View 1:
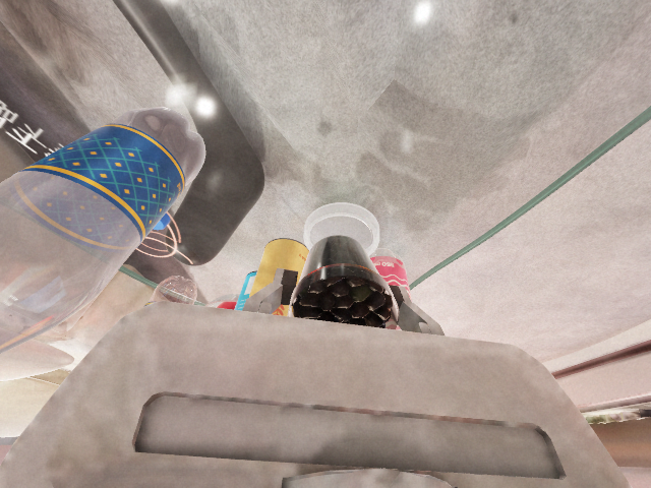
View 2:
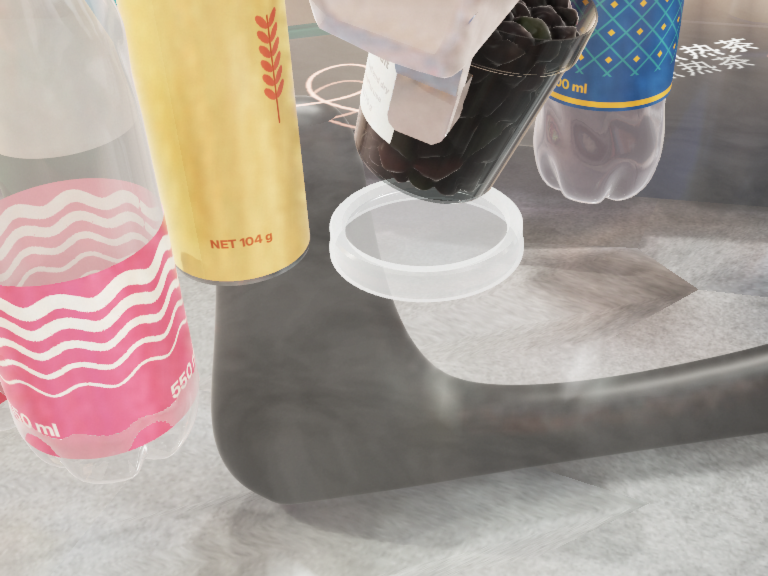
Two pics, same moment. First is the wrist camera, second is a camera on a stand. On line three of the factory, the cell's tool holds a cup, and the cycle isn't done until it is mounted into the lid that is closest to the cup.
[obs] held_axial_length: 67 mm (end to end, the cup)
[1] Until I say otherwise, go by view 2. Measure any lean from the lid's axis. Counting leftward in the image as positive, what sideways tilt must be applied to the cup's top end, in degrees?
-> 19°
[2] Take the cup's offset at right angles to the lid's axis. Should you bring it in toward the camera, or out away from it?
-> In toward the camera
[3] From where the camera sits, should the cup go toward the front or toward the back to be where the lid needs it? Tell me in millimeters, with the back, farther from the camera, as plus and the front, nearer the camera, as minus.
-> -2.8 mm
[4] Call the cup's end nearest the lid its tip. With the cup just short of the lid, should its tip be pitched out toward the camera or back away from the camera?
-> Out toward the camera
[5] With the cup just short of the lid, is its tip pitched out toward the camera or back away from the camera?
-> Back away from the camera
